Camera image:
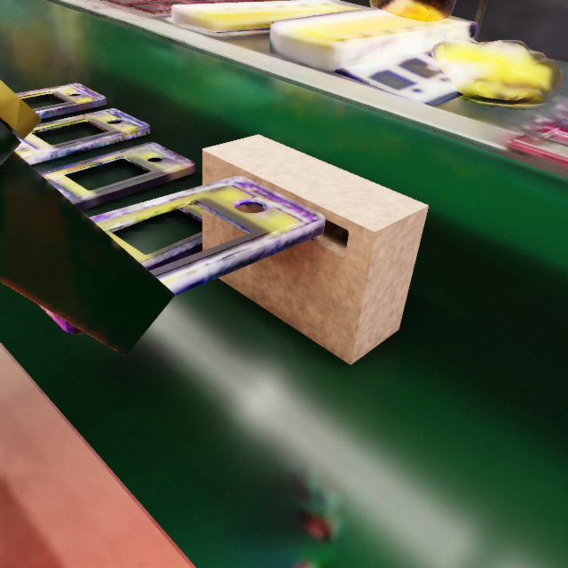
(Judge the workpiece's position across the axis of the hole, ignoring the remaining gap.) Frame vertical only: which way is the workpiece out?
Toward the top

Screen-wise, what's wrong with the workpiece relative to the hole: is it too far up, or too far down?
It's too far up on the screen.

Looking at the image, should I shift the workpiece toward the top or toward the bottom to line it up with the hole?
Shift it toward the bottom of the image.
